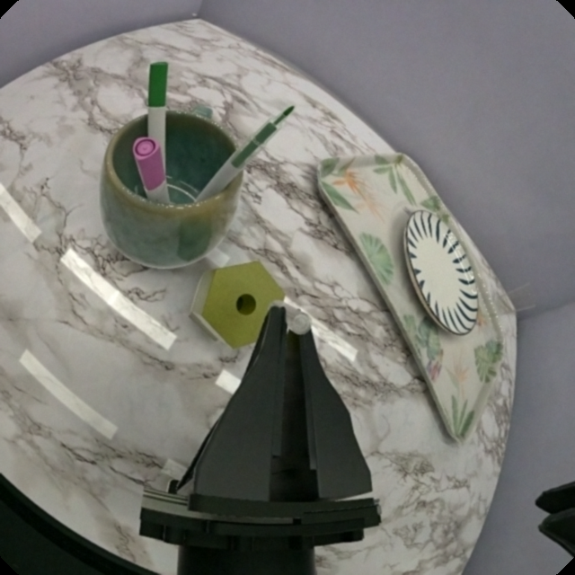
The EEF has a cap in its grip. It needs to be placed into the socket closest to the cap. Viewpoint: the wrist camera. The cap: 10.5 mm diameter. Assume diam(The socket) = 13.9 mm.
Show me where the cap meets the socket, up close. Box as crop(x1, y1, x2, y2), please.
crop(210, 230, 340, 360)
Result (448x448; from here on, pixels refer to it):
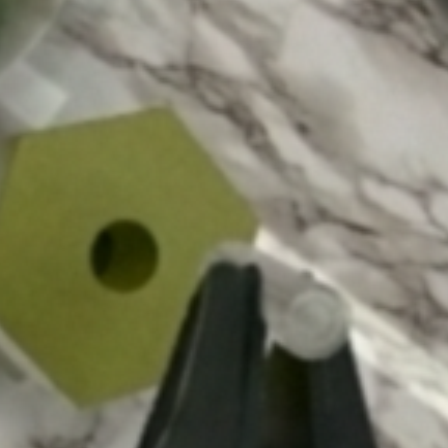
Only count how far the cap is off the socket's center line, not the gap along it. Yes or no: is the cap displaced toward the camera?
No
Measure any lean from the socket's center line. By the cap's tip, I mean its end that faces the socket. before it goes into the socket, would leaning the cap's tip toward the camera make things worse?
no
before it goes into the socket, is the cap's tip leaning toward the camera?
no
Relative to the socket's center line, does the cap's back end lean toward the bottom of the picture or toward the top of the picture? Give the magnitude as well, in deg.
down, 6 deg
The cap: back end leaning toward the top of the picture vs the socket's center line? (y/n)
no
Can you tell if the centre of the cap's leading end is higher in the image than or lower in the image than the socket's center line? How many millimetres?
lower, 0.3 mm
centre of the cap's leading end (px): (232, 273)
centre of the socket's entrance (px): (124, 256)
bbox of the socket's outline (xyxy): [89, 219, 159, 293]
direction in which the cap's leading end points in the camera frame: [-0.27, -0.06, 0.96]
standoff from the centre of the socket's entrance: 33.4 mm
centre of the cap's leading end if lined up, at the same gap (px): (204, 267)
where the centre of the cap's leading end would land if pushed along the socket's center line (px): (148, 261)
